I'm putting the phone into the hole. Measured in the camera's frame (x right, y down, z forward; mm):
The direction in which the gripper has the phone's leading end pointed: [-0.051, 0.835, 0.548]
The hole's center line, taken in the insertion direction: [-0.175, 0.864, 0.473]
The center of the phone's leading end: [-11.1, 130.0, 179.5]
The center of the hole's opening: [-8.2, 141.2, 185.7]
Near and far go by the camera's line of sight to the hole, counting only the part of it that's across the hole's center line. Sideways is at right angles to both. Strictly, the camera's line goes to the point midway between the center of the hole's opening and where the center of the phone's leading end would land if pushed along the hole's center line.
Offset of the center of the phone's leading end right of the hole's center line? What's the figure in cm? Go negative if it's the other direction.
-0.49
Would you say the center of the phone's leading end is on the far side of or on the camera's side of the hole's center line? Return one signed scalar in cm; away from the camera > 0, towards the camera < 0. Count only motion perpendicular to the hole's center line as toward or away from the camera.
-0.14
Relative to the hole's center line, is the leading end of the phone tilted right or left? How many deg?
right, 6 deg
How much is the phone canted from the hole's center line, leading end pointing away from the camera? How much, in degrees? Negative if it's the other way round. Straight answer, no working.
6
